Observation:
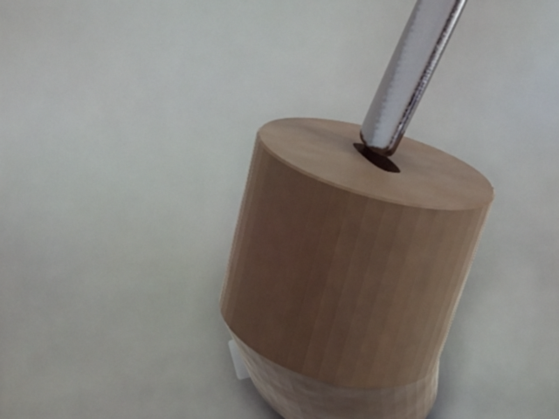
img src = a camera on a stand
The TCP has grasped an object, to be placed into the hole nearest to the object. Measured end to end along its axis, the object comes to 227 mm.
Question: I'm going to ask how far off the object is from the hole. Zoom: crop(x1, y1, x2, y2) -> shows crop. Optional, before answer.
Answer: crop(279, 0, 559, 280)
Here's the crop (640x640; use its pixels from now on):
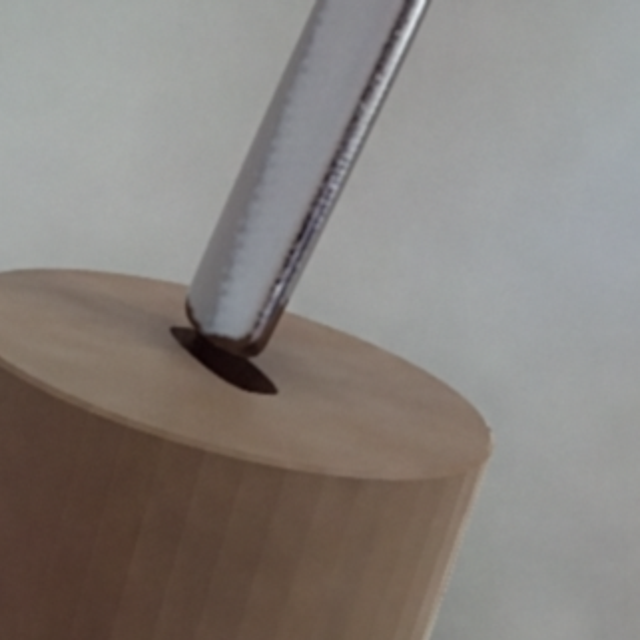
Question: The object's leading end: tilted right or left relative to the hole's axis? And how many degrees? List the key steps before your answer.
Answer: Leading end at (216,338)
30 mm back along its center line: (325,100)
If it were straight, that would be at (286,89)
The difference has a component of 40.9 px right
At about 8.88 px/mm, that's 40.9 / 8.88 = 4.6 mm
Its rear end leans asin(4.6 / 30) = 9° that way, so its leading end points left
Final answer: 9° left
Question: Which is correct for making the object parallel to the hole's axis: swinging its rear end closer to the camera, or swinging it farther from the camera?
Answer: Closer
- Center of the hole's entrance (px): (222,359)
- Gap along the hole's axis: 1.5 mm
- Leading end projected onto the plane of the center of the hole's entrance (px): (213,350)
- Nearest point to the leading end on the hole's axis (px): (225,347)
